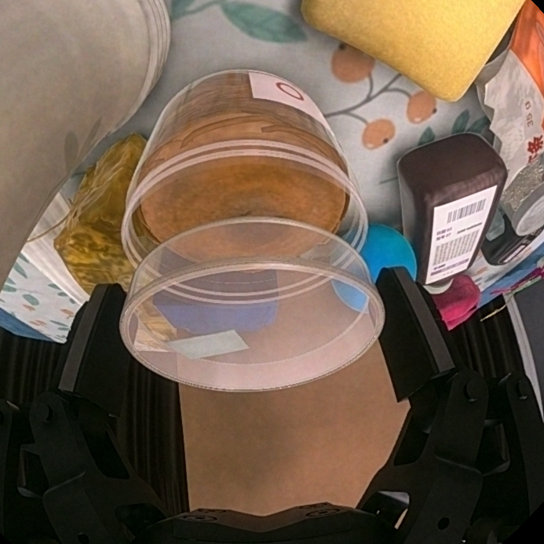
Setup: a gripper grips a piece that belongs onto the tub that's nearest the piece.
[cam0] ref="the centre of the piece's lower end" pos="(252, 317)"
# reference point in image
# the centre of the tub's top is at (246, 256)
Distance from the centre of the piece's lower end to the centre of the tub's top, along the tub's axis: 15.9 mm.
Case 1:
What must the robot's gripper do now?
Tilt the piece's rear end 14 deg to the far side, pivoting on its leading end. Move the piece 14 mm to the near side. Then slide it straight on.
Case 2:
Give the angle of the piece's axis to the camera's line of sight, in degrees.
57 deg
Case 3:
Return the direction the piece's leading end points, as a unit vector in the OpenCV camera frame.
[-0.06, -0.69, 0.72]
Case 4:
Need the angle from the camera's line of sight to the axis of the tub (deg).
57 deg
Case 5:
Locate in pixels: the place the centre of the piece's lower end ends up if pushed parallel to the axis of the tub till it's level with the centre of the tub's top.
(249, 276)
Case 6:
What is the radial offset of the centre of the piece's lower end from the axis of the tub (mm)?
14 mm
